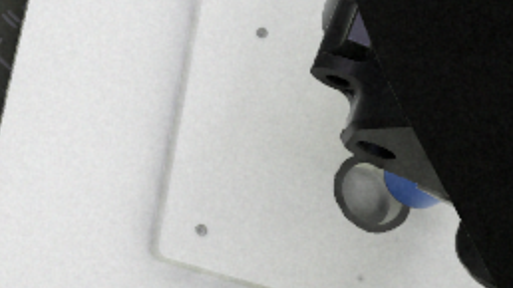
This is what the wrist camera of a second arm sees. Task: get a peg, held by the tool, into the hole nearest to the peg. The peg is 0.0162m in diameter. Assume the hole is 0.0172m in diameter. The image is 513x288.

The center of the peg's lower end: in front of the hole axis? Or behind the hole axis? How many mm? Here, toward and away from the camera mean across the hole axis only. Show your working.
Leading end at [414, 179], hole at [372, 193]
Gap along the axis ≈ 9.1 mm
Pushed straight in, it lands at [399, 183]
Its miss has a component of 28.1 px away from the viewer
Scale that way ≈ 3.39 px/mm
Offset = 28.1 / 3.39 = 8.3 mm
So: behind, 8.3 mm
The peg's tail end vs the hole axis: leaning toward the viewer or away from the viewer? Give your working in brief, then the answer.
Leading end at [414, 179]
10 mm back along its center line: [425, 172]
If it were straight, that would be at [433, 174]
The difference has a component of 5.8 px toward the viewer
At about 3.55 px/mm, that's 5.8 / 3.55 = 1.6 mm
Its tail end leans asin(1.6 / 10) = 9° that way, so its leading end points away from the viewer
So: toward
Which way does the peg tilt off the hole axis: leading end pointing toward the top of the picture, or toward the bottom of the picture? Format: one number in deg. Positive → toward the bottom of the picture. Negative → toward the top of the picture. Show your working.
Leading end at [414, 179]
10 mm back along its center line: [425, 172]
If it were straight, that would be at [433, 174]
The difference has a component of 3.1 px toward the top of the picture
At about 3.98 px/mm, that's 3.1 / 3.98 = 0.8 mm
Its tail end leans asin(0.8 / 10) = 5° that way, so its leading end points toward the bottom of the picture
So: +5
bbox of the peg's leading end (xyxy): [383, 149, 446, 209]
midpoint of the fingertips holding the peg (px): [450, 160]
